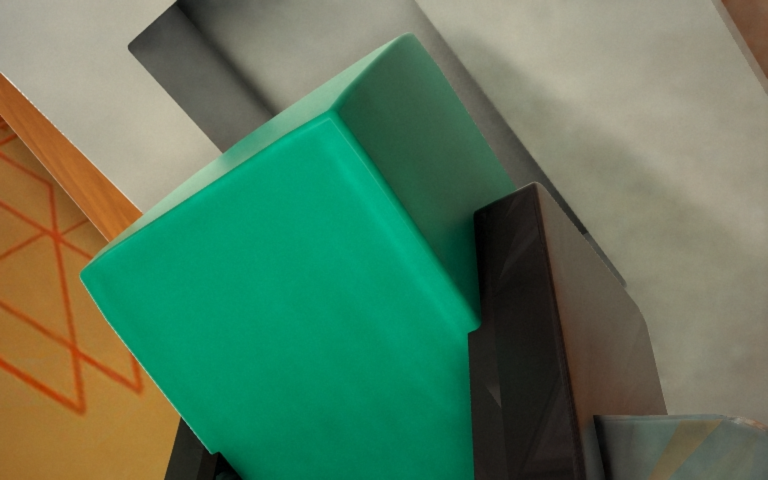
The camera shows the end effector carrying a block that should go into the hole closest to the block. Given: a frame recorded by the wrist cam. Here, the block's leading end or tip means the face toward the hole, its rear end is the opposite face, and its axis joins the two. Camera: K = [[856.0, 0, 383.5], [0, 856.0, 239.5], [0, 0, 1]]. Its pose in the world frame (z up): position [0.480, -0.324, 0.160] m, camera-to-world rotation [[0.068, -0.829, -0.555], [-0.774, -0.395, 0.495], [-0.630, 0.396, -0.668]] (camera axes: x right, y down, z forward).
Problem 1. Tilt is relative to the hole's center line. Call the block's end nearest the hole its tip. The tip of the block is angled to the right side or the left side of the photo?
It is angled to the right side.

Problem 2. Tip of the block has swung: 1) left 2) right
2

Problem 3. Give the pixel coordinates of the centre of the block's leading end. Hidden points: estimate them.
[454, 318]

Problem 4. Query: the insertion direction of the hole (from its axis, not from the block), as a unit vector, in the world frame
[0.00, 0.53, -0.85]

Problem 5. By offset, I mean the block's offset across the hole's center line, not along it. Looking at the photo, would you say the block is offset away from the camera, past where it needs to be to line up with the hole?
Yes

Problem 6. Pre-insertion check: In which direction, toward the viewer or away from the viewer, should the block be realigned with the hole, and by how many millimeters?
Toward the viewer, 7 mm

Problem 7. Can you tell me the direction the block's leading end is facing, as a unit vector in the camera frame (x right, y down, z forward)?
[0.24, -0.41, 0.88]

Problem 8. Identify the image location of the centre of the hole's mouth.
[386, 172]

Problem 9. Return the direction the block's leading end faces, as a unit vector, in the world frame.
[-0.13, 0.41, -0.90]

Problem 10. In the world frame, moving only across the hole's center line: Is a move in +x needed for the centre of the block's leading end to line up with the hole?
Yes

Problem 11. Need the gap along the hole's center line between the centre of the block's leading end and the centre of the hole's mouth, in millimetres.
17 mm

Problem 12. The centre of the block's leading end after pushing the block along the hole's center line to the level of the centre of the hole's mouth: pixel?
[462, 236]

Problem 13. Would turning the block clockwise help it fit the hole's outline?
No.

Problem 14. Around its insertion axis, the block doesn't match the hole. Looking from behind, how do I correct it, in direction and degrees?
Counter-clockwise by 2°

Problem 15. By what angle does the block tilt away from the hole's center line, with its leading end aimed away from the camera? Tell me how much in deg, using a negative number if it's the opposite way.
+7

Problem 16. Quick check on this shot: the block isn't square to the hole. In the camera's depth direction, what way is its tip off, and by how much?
Away from the camera, 7°

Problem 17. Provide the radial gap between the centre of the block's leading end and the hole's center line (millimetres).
13 mm
